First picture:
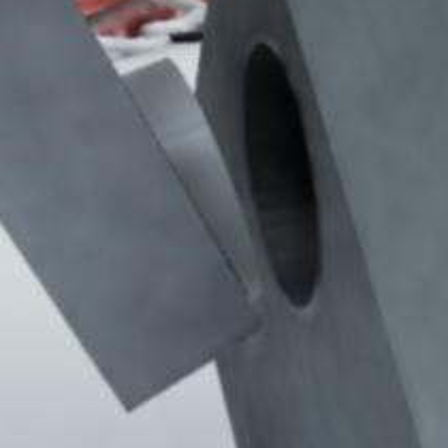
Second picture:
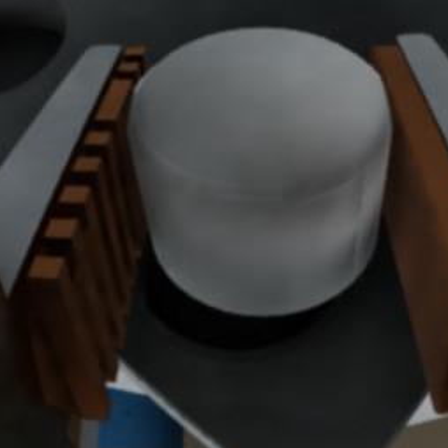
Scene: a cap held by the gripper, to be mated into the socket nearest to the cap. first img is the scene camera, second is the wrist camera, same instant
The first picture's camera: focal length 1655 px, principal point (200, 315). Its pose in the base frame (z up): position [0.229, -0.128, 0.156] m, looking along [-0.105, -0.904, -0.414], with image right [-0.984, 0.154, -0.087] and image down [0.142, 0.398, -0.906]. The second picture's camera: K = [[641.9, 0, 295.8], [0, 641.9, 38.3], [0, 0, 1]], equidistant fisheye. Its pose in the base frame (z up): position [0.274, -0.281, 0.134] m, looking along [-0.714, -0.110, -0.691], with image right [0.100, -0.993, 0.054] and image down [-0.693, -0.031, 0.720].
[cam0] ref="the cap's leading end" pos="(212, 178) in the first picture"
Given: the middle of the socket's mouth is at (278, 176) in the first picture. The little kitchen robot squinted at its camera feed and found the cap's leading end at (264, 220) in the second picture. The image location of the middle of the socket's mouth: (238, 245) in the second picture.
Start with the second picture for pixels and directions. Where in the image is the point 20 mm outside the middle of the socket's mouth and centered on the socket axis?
(229, 157)
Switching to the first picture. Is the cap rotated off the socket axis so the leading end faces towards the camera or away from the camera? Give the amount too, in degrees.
Towards, 4 degrees
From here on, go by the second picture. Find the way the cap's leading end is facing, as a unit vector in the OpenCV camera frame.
[-0.01, 0.83, 0.55]
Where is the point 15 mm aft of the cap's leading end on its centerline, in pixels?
(260, 122)
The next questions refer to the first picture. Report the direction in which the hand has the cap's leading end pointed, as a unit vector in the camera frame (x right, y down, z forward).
[0.93, -0.37, 0.08]
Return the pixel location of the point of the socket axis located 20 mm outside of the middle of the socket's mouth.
(83, 208)
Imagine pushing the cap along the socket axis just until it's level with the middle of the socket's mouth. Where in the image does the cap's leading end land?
(270, 169)
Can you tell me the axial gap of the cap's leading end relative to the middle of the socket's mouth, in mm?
6 mm
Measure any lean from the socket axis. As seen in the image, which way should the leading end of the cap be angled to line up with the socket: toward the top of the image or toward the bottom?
bottom
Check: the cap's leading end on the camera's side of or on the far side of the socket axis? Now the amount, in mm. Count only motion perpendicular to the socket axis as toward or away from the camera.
Far side, 3 mm
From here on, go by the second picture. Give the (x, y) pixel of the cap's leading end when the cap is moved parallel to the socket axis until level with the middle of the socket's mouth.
(264, 243)
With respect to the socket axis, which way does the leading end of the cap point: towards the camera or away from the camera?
Towards
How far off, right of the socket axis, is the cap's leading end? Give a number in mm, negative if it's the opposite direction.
3
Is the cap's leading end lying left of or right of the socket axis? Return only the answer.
Right
